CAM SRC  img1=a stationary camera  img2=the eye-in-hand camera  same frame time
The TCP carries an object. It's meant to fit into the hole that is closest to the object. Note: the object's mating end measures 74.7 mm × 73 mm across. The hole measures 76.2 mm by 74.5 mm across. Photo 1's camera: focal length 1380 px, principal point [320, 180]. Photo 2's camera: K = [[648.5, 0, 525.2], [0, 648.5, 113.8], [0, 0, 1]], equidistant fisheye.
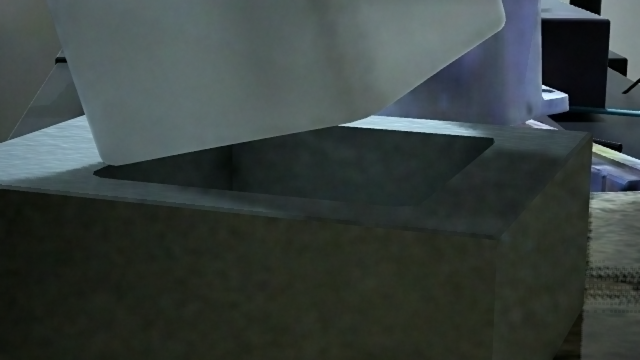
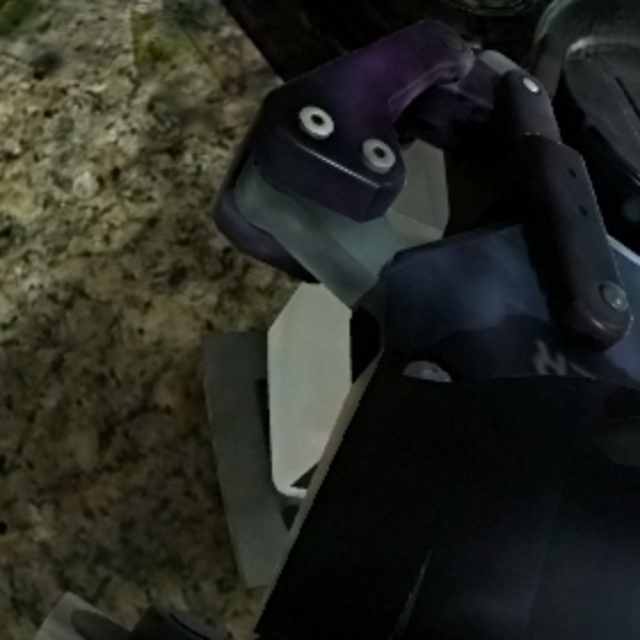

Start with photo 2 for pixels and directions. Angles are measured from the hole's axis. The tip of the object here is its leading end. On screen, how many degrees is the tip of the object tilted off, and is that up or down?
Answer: 12°, down

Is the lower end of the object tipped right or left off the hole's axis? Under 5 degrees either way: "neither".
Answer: Left

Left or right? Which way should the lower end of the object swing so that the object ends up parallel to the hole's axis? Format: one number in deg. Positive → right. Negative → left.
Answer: 13

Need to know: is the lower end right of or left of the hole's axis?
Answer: Left

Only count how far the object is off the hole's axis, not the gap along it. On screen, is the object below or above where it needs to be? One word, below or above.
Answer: above

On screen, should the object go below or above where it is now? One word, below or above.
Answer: below

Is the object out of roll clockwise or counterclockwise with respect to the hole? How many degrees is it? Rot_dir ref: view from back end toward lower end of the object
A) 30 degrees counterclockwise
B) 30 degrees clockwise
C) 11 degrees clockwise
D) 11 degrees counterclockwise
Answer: C

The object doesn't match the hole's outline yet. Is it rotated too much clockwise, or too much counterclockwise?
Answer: It's rotated too much clockwise.
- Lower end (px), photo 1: [312, 95]
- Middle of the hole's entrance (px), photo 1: [306, 155]
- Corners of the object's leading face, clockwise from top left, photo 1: [96, 171], [268, 75], [515, 22], [371, 121]
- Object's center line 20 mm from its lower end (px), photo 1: [285, 10]
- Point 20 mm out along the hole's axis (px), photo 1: [307, 70]
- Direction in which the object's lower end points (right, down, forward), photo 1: [0.30, 0.93, 0.22]
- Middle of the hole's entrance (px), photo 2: [352, 435]
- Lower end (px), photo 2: [351, 419]
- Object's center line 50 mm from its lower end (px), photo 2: [413, 363]
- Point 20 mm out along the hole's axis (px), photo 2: [361, 423]
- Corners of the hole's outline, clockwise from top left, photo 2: [250, 361], [410, 346], [457, 503], [286, 536]
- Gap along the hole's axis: 15.0 mm
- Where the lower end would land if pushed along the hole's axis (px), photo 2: [344, 429]
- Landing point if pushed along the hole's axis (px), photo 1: [311, 159]

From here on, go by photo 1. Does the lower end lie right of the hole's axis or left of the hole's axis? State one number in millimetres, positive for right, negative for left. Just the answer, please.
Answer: 1.2

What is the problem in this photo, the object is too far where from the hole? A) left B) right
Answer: B

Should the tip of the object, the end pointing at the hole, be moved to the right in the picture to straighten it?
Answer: No

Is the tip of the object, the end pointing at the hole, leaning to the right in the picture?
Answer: Yes
